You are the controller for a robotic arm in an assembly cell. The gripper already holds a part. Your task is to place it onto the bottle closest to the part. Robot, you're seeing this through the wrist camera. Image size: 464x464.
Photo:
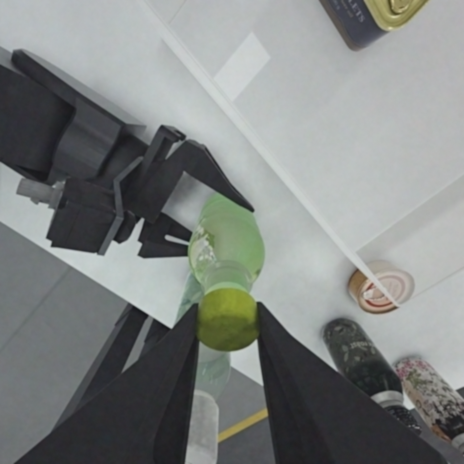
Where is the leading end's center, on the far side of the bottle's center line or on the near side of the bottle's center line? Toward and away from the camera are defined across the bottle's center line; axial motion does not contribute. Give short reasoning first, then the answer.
Leading end at x=227, y=309, bottle at x=227, y=300
Gap along the axis ≈ 8.2 mm
Pushed straight on, it lands at x=227, y=298
Its miss has a component of 2.5 px to the near side
Scale that way ≈ 1.43 px/mm
Offset = 2.5 / 1.43 = 1.7 mm
Answer: near side
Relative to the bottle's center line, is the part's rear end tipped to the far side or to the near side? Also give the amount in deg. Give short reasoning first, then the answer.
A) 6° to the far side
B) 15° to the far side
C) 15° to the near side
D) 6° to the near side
If it were straight, the part would be seen about 44° from end-on
It's seen about 50° from end-on
Its rear end leans 50 - 44 = 6° to the far side, so its leading end points to the near side
Answer: A
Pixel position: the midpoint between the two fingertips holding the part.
x=227, y=311
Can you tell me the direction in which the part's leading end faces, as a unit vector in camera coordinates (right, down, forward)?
[-0.02, -0.49, 0.87]
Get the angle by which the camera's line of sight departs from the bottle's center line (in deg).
42°
